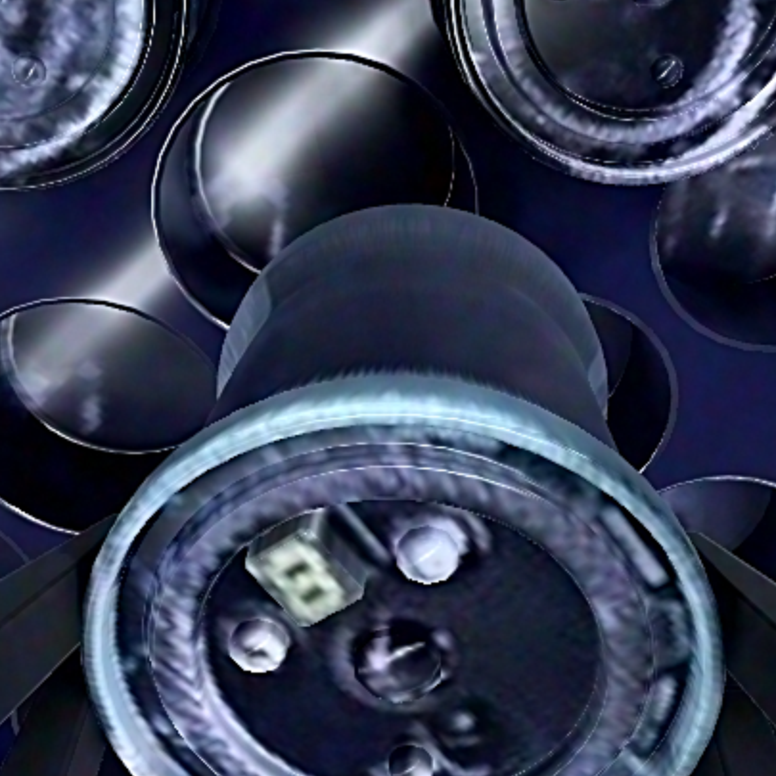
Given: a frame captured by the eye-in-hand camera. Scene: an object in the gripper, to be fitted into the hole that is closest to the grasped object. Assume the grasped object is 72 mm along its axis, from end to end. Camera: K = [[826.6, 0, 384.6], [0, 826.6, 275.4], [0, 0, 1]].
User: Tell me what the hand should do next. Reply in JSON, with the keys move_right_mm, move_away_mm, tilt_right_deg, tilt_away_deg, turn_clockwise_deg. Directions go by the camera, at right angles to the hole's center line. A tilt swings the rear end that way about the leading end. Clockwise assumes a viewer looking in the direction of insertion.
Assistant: {"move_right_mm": -19.1, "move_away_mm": -15.8, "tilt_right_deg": 5, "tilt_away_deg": 5, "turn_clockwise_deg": 0}

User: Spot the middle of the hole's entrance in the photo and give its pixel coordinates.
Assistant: (318, 217)

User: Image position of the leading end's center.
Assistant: (411, 377)

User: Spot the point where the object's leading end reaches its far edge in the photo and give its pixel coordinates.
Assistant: (409, 527)

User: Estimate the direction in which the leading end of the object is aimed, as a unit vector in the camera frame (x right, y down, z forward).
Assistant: [0.05, -0.36, 0.93]

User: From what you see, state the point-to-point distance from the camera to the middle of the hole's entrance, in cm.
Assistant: 19.2 cm

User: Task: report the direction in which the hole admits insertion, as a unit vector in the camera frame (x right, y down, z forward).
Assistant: [-0.03, -0.44, 0.90]

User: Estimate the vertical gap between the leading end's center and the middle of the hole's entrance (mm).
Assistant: 43.5

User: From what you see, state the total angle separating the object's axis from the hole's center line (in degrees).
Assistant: 7
